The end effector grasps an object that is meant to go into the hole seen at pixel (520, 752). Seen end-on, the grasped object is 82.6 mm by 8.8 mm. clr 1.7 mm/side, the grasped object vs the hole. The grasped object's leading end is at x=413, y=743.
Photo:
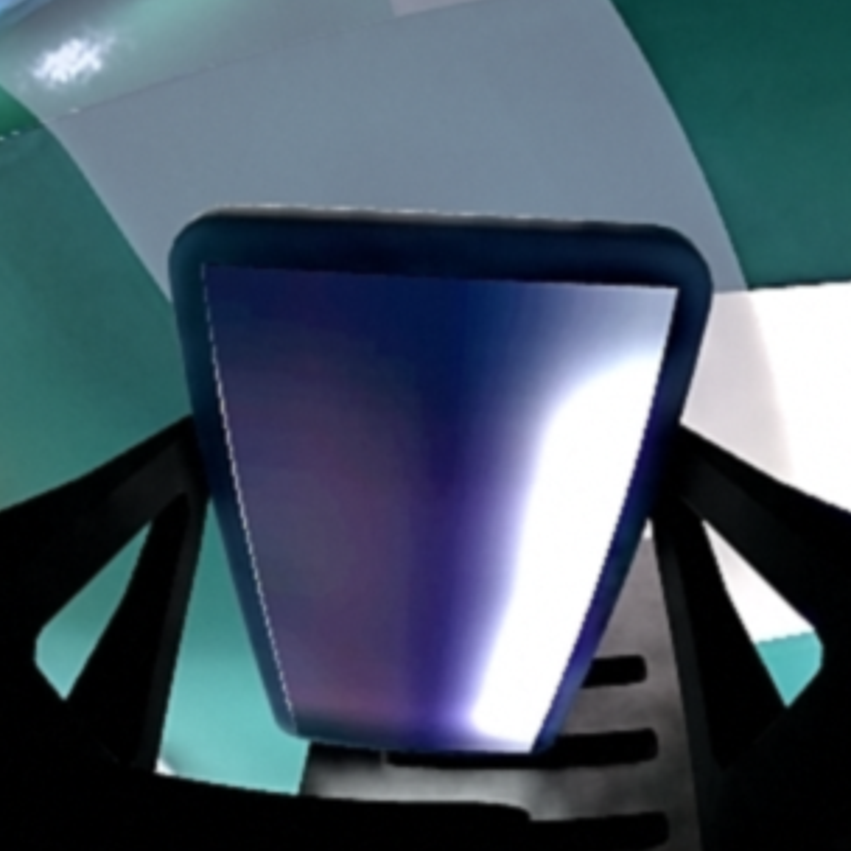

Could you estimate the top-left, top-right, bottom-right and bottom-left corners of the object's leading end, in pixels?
x=298, y=719, x=532, y=736, x=532, y=758, x=293, y=740

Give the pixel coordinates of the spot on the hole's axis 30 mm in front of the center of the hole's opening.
x=527, y=713

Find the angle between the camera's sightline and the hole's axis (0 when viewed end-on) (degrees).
23°

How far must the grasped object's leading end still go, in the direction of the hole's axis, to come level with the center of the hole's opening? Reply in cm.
0.4 cm

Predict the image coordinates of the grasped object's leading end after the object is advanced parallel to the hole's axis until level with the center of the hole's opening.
x=414, y=747

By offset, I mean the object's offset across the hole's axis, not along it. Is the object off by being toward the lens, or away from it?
Away from the lens, 3 mm.

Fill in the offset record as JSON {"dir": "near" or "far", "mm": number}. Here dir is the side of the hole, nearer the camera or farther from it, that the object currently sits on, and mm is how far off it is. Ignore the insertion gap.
{"dir": "far", "mm": 3}

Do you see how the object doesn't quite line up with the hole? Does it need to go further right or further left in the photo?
It needs to go further right.

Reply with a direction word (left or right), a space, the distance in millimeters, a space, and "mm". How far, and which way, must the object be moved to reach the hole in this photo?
right 33 mm

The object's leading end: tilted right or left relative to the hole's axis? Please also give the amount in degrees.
Left, 5°

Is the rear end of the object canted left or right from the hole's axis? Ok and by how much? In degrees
Right, 5°

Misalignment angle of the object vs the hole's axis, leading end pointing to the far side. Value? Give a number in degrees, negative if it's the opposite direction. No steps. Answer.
1

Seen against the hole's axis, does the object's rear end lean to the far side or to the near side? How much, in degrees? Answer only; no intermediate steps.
Near side, 1°

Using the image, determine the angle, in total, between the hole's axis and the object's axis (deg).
5°
